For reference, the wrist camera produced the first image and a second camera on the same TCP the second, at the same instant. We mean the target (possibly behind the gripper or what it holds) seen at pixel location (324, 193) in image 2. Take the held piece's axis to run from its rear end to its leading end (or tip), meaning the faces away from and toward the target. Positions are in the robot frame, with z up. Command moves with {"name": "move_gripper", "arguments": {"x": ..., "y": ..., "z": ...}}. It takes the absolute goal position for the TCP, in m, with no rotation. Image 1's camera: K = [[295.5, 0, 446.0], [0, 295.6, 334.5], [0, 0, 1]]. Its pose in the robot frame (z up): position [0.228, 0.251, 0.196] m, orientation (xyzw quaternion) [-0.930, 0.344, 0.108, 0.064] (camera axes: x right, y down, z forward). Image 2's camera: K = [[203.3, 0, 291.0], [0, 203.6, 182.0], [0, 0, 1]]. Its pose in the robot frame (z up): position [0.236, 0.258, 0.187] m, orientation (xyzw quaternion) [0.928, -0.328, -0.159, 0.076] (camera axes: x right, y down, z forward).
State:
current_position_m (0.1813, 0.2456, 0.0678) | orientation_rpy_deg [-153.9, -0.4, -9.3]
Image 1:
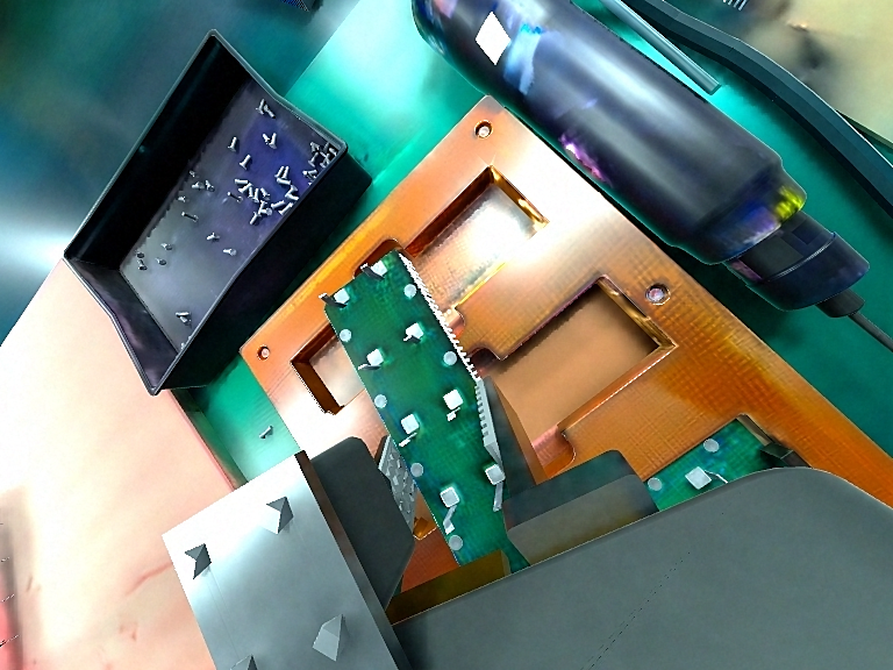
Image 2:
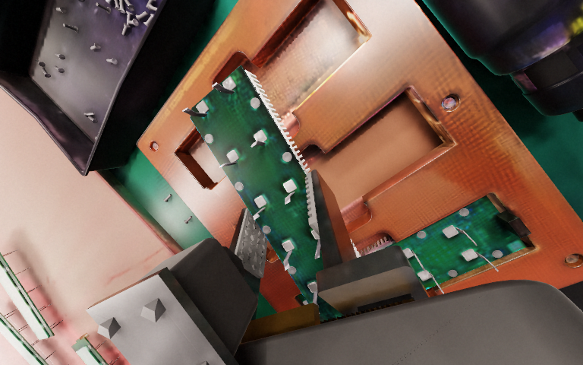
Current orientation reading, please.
[-153.9, -0.4, -9.3]

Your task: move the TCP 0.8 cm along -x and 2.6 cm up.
{"name": "move_gripper", "arguments": {"x": 0.1733, "y": 0.2456, "z": 0.0938}}
